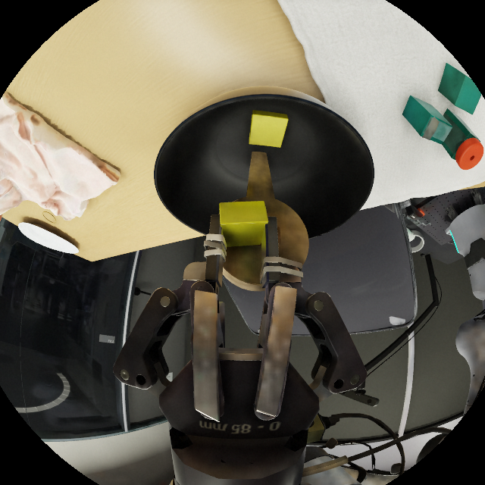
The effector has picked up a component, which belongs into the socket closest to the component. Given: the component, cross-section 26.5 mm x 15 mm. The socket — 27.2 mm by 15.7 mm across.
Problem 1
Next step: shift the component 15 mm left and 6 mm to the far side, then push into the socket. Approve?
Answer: Not yet. That move goes the wrong way. Swing the component's rear end 2° to the near side, pivoting on its leading end. Roll it 7° clockwise, as seen from its rear end. Move the component 15 mm right and 6 mm to the far side. Then slide it straight in.
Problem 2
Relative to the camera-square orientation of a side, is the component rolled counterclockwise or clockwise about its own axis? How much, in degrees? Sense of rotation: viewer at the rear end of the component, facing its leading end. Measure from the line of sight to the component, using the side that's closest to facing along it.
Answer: 12° counterclockwise
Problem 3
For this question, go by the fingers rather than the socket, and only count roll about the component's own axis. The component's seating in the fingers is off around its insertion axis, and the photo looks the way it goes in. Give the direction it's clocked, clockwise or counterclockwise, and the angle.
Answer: counterclockwise, 7°
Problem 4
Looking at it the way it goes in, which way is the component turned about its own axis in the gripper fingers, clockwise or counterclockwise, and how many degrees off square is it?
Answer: 7° counterclockwise
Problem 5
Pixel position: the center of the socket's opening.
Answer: (262, 235)
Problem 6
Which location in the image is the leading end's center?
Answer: (240, 236)
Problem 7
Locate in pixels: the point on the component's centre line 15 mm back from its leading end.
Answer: (241, 225)
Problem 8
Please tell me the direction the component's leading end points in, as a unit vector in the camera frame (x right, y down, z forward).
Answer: [-0.07, 0.44, 0.90]
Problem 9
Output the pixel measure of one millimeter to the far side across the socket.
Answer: 1.2
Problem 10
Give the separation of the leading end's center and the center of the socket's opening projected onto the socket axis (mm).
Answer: 2
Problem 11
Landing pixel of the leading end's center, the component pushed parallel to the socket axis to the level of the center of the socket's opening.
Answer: (240, 237)
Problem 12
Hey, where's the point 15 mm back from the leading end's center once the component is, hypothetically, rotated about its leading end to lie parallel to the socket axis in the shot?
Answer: (241, 225)
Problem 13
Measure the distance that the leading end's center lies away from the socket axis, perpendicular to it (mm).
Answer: 16
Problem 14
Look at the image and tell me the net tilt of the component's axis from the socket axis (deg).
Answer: 2
